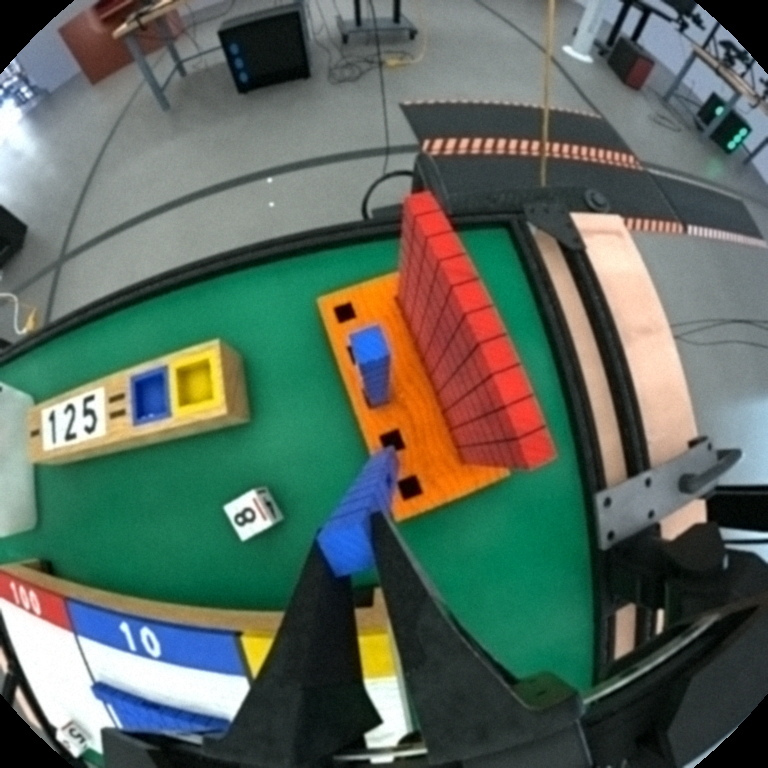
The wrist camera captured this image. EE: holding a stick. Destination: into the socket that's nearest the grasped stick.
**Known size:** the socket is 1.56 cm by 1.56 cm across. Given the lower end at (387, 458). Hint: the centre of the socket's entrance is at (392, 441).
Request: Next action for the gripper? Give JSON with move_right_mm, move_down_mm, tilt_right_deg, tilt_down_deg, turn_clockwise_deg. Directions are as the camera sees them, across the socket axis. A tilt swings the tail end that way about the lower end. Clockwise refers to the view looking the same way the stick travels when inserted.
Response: {"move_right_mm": 4.1, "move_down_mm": -11.8, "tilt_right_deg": 5, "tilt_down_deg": -11, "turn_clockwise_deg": 1}
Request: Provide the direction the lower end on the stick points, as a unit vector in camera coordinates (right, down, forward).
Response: [0.09, 0.02, 1.00]
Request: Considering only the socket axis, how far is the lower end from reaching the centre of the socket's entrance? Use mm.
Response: Hard to tell from nearly end-on: probably 12 to 38 mm. A side view would settle it.
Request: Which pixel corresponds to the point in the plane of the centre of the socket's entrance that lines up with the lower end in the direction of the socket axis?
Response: (387, 457)
